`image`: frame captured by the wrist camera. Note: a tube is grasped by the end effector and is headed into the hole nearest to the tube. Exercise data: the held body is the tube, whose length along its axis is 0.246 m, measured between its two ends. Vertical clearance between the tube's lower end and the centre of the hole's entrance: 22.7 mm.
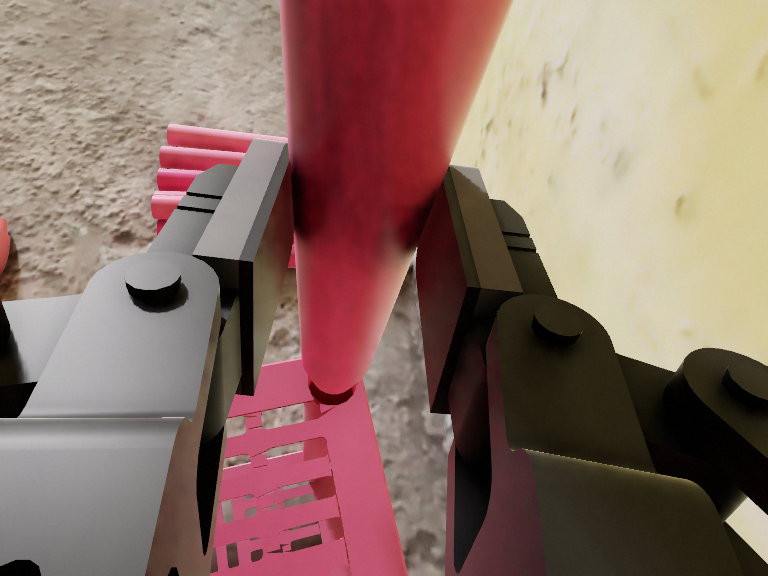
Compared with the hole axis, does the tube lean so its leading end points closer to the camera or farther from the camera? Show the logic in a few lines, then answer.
If it were straight, the tube would be seen about 17° from end-on
It's seen about 14° from end-on
Its top leans 17 - 14 = 3° closer to the camera, so its leading end points farther from the camera
Answer: farther
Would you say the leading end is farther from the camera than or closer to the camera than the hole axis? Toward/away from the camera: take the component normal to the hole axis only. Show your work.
Leading end at [334, 371], hole at [332, 381]
Gap along the axis ≈ 22.7 mm
Pushed straight in, it lands at [331, 387]
Its miss has a component of 6.3 px closer to the camera
Scale that way ≈ 2.27 px/mm
Offset = 6.3 / 2.27 = 2.8 mm
Answer: closer
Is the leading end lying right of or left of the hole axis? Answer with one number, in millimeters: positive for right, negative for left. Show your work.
Leading end at [334, 371], hole at [332, 381]
Gap along the axis ≈ 22.7 mm
Pushed straight in, it lands at [331, 387]
Its miss has a component of 0.2 px left
Scale that way ≈ 2.32 px/mm
Offset = 0.2 / 2.32 = 0.1 mm
Answer: -0.1
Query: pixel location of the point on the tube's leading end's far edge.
[338, 349]
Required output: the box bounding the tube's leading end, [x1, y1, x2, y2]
[311, 349, 356, 394]
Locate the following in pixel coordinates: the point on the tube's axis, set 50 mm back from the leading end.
[340, 332]
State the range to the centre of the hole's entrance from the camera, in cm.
23.9 cm
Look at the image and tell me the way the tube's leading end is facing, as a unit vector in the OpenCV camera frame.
[-0.12, 0.39, 0.91]
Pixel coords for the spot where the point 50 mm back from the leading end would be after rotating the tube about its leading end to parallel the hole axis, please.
[342, 324]
